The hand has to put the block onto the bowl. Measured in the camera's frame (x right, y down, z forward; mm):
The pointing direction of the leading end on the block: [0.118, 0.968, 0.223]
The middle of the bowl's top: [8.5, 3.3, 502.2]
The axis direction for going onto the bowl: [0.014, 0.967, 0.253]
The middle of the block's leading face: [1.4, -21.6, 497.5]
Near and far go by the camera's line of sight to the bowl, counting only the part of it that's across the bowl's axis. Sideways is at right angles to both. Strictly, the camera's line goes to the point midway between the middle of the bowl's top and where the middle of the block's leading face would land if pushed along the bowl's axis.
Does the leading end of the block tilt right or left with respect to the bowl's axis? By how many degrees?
right, 6.0°
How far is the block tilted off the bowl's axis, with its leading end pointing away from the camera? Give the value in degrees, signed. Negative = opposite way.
-1.7
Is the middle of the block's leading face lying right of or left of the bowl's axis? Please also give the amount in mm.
left, 6.8 mm
